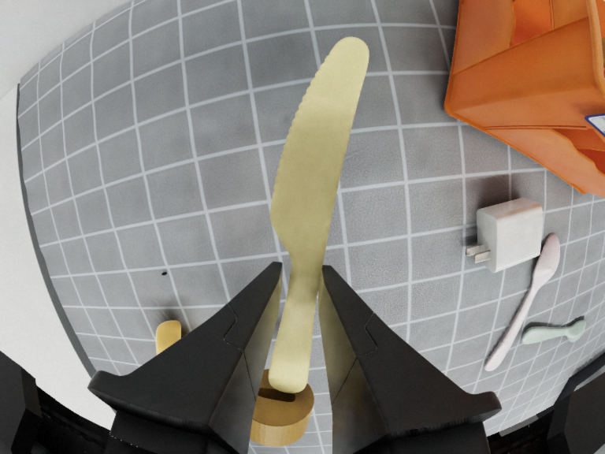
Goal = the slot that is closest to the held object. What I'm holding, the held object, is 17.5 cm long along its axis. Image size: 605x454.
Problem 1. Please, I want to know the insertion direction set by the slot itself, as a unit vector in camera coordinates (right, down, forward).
[-0.12, 0.96, 0.27]
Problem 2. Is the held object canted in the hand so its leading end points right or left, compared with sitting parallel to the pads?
Left
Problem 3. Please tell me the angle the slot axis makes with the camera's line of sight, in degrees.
38
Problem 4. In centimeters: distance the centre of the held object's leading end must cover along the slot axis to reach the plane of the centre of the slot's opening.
0.27 cm
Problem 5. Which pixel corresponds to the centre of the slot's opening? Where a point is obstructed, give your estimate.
(275, 394)
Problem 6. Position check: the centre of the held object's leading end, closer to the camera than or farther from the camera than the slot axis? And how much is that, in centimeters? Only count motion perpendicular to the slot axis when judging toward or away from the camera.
0.19 cm farther
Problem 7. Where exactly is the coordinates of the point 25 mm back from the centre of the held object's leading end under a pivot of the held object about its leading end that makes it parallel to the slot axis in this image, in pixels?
(289, 363)
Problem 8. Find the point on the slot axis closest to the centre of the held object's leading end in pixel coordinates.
(276, 392)
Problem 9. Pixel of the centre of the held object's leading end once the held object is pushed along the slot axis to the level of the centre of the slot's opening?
(285, 393)
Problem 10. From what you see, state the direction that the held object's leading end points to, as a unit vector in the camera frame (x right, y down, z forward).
[-0.12, 0.91, 0.40]
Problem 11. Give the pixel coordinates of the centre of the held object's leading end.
(285, 390)
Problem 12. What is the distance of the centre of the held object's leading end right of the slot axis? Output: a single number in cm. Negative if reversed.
0.57
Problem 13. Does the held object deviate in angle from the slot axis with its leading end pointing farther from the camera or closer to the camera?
Farther
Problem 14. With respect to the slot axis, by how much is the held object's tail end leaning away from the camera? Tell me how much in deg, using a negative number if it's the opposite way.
-8
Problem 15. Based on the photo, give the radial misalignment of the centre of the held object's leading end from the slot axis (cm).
0.60
